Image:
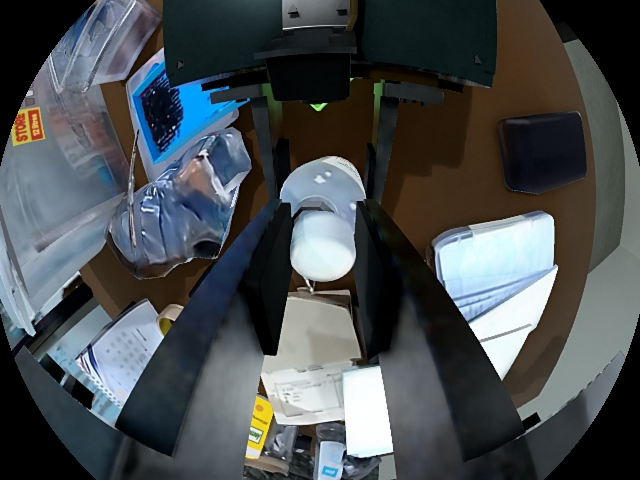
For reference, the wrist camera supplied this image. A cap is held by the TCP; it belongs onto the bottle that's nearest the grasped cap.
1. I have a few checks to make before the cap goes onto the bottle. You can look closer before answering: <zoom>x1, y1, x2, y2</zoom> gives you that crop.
<zoom>270, 180, 380, 290</zoom>
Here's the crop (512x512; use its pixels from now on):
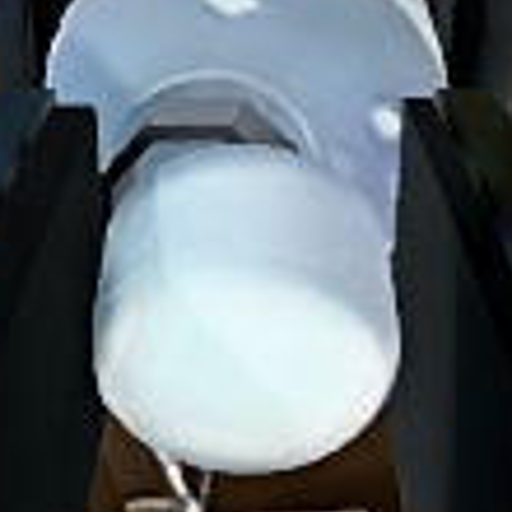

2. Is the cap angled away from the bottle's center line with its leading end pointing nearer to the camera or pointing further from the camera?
nearer

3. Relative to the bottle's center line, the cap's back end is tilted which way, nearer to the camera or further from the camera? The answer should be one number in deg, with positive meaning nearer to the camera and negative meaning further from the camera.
-14

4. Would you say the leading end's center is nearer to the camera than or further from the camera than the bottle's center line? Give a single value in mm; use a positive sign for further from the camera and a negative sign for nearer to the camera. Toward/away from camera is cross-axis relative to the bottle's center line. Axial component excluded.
0.0

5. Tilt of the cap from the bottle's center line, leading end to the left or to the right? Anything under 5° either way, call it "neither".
left
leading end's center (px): [245, 263]
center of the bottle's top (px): [193, 222]
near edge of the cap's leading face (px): [297, 151]
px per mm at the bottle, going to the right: 12.4
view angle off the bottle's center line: 23°
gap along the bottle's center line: 4.0 mm
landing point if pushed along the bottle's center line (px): [251, 244]
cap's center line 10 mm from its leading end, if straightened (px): [229, 319]
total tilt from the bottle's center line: 18°
